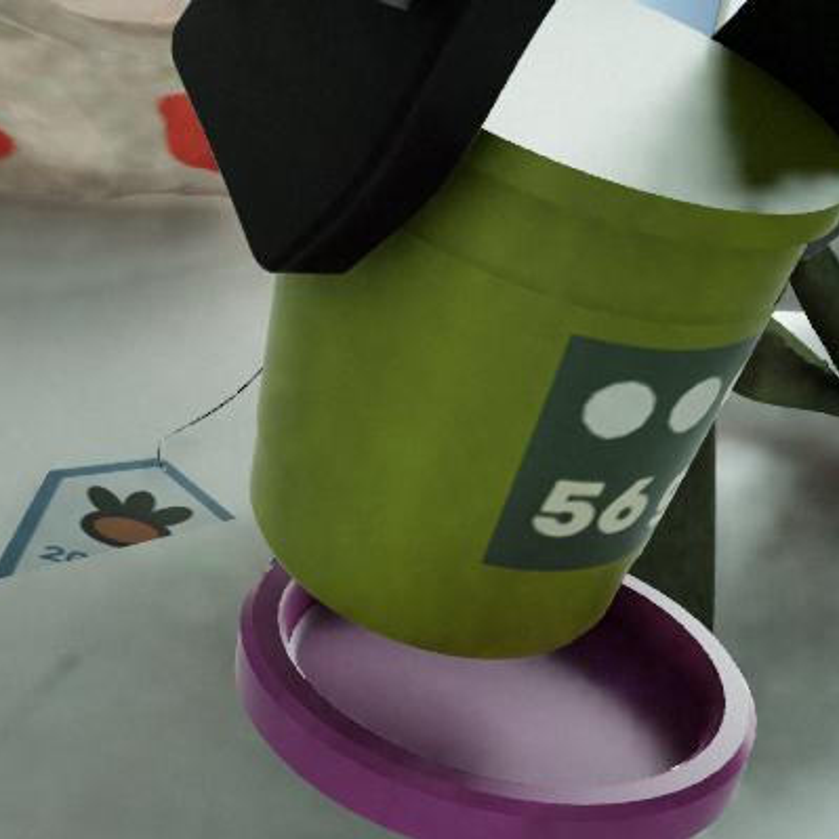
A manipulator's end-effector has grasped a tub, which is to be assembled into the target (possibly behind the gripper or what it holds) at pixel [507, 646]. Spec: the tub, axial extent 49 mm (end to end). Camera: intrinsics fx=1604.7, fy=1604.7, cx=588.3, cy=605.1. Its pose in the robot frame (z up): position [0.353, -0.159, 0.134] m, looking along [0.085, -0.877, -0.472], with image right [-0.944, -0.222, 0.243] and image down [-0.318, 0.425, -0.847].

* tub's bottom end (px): [432, 537]
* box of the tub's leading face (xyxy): [246, 427, 609, 664]
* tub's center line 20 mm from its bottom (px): [496, 367]
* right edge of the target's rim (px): [721, 698]
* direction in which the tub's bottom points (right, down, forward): [-0.34, 0.76, 0.56]
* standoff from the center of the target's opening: 5.0 mm
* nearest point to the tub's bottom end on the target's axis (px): [518, 602]
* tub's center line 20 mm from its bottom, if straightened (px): [475, 350]
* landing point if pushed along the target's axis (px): [423, 581]

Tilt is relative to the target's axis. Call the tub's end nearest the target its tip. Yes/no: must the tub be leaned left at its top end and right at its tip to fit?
yes

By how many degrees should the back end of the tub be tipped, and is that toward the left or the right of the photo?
6°, toward the left.

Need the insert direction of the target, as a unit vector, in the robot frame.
[0.00, 0.00, -1.00]

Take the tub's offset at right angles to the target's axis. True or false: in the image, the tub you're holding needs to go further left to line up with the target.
False

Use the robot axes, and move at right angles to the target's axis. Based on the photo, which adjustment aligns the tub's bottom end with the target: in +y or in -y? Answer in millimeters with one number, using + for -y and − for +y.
-6.9

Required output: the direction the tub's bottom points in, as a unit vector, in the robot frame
[0.13, -0.09, -0.99]

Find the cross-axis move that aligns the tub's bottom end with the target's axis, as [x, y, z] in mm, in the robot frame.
[-10.9, 6.9, 0.0]

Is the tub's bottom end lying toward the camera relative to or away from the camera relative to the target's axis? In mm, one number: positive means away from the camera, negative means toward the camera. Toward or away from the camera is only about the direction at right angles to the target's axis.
8.8

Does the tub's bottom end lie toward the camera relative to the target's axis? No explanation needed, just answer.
no

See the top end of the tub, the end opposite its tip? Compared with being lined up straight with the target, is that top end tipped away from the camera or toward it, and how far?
Toward the camera, 7 degrees.

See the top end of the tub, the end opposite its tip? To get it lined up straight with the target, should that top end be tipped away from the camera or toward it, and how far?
Away from the camera, 7 degrees.
